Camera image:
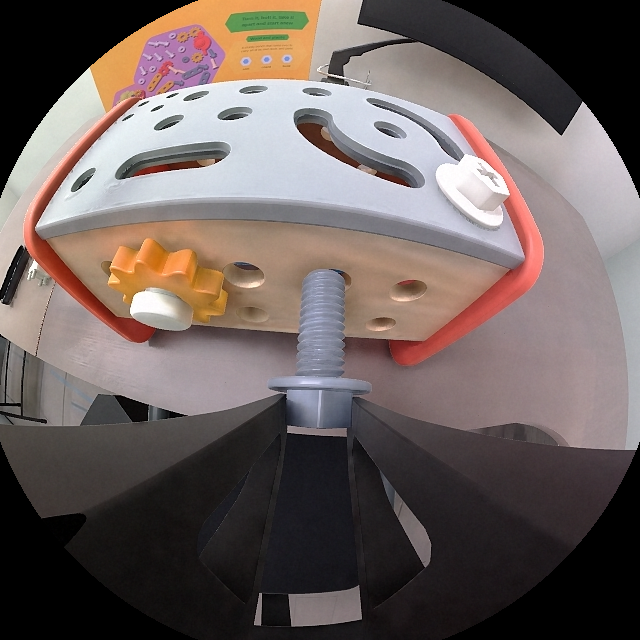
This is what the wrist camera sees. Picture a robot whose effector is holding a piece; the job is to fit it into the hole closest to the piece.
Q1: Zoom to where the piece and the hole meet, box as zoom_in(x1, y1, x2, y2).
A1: zoom_in(180, 180, 460, 460)
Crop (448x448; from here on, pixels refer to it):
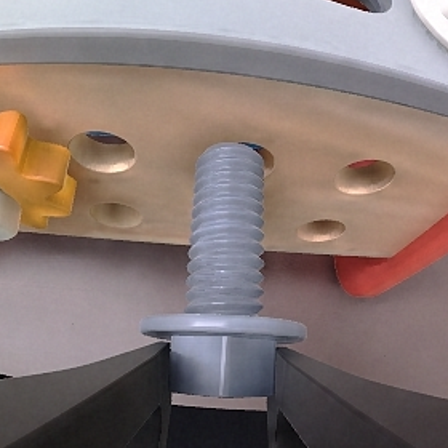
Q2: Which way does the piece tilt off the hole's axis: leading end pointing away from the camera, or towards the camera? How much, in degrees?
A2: towards, 5°
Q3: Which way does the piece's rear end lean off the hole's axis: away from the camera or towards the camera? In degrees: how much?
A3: away, 5°
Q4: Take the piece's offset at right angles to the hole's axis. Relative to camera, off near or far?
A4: Near
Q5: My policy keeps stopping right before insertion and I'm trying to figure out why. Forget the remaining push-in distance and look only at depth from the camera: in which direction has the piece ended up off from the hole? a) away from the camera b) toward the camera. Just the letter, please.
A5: b
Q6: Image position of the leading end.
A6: [232, 157]
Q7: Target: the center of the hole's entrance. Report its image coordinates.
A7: [240, 163]
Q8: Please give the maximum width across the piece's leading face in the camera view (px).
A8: 61 px
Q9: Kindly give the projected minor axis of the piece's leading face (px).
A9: 32 px
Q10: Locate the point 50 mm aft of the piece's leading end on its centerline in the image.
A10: [223, 382]
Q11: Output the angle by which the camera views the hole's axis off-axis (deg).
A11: 54°
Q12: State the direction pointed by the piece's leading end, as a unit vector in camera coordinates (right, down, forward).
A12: [0.04, -0.93, 0.37]
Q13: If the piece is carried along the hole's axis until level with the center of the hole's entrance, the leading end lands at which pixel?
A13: [232, 148]
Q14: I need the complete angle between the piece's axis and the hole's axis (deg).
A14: 5°
